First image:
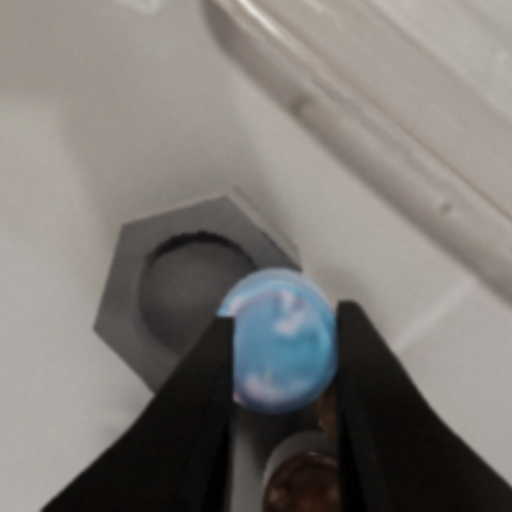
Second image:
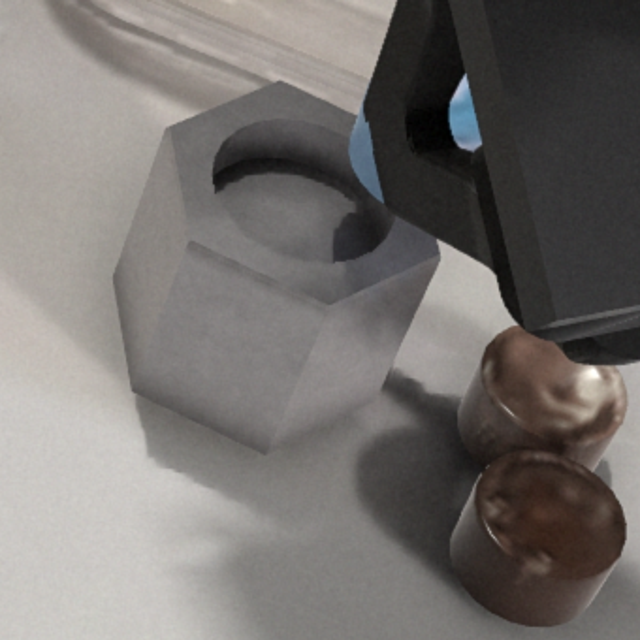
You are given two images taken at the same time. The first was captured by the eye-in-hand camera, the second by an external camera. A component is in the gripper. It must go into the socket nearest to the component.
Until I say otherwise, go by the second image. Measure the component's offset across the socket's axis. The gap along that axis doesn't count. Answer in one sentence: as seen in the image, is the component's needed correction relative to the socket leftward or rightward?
Its needed correction is leftward.
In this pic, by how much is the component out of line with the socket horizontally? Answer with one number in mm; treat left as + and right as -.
-12.2 mm
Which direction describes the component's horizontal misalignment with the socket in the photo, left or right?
Right
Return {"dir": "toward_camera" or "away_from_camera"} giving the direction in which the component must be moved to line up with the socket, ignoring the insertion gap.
{"dir": "toward_camera"}
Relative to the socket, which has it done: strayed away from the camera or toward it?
away
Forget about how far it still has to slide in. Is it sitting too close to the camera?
No
